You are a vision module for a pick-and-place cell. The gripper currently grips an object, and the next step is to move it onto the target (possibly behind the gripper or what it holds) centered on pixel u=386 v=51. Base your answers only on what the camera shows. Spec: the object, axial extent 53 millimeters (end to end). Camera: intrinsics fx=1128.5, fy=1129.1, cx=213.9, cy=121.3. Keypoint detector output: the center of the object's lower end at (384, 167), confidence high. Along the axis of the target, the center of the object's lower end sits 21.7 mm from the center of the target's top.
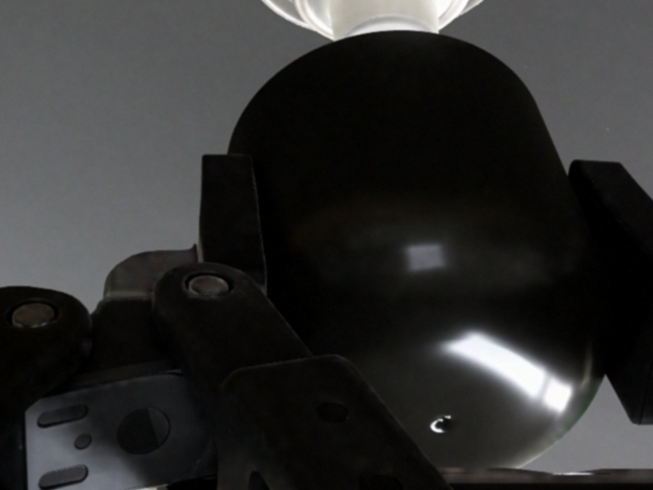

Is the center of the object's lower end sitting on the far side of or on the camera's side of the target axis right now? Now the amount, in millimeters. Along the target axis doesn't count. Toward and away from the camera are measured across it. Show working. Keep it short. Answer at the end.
Leading end at (384, 167), target at (386, 51)
Gap along the axis ≈ 21.7 mm
Pushed straight on, it lands at (376, 61)
Its miss has a component of 8.9 px away from the camera
Scale that way ≈ 3.48 px/mm
Offset = 8.9 / 3.48 = 2.6 mm
So: 2.6 mm to the far side
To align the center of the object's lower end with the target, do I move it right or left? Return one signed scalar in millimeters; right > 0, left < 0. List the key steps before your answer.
Leading end at (384, 167), target at (386, 51)
Gap along the axis ≈ 21.7 mm
Pushed straight on, it lands at (376, 61)
Its miss has a component of 11.2 px left
Scale that way ≈ 5.85 px/mm
Offset = 11.2 / 5.85 = 1.9 mm
So: 1.9
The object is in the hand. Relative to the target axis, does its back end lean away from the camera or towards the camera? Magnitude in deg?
21 degrees towards
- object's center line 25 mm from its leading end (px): (408, 271)
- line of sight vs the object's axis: 38 degrees
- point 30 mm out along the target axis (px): (399, 203)
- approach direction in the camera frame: [0.02, -0.83, 0.56]
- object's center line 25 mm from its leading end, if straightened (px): (395, 308)
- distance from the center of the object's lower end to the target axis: 3.2 mm
